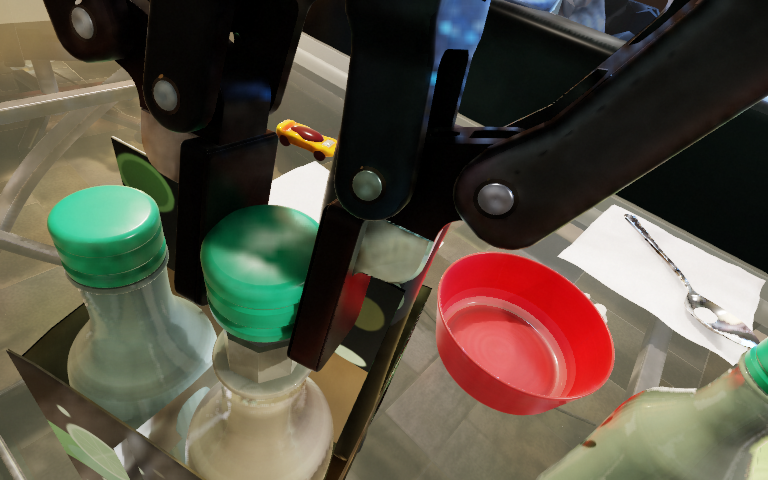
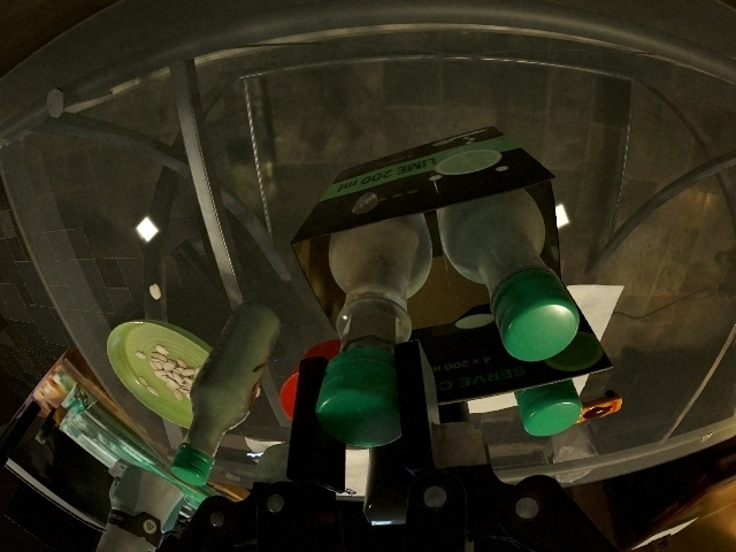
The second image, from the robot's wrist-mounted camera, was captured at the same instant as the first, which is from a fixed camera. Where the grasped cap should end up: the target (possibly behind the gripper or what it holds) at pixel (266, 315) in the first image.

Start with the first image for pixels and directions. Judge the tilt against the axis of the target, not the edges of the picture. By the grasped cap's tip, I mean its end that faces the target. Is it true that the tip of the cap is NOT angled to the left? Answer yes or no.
yes
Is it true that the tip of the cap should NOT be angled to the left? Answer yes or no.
no
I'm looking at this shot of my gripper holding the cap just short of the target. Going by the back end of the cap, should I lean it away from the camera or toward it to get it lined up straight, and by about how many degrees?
Away from the camera, 3°
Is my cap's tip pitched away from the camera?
Yes.
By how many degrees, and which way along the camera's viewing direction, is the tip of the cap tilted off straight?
3° away from the camera
